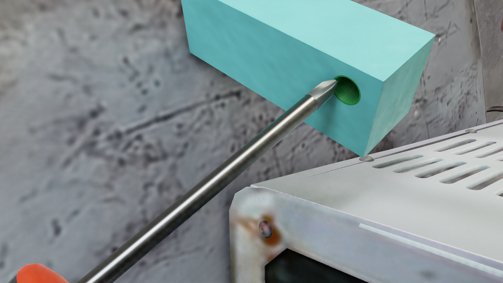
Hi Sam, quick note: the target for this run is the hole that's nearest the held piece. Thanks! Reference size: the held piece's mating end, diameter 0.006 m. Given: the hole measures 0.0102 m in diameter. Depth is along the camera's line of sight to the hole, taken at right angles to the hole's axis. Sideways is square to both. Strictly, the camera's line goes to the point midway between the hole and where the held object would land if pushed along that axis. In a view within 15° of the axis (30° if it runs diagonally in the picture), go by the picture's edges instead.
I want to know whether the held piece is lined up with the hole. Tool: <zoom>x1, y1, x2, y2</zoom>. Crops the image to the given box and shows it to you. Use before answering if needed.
<zoom>290, 30, 400, 140</zoom>
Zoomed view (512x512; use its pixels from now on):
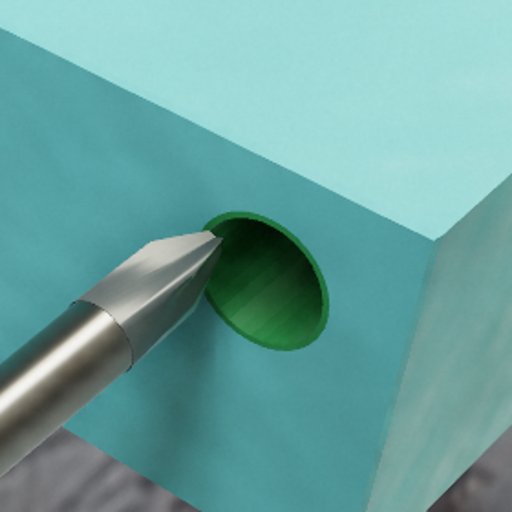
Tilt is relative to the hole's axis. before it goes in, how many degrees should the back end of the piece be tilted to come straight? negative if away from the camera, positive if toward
+7.6°
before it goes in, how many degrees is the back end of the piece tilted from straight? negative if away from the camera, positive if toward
-7.6°
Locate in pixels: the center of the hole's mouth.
(260, 282)
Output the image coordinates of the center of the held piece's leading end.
(215, 241)
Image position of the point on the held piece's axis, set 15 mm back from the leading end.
(69, 362)
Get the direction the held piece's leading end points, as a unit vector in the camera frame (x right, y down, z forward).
[0.73, -0.59, 0.35]
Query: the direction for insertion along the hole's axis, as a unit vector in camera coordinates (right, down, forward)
[0.69, -0.55, 0.47]
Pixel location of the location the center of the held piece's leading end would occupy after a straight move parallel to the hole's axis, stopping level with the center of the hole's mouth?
(220, 236)
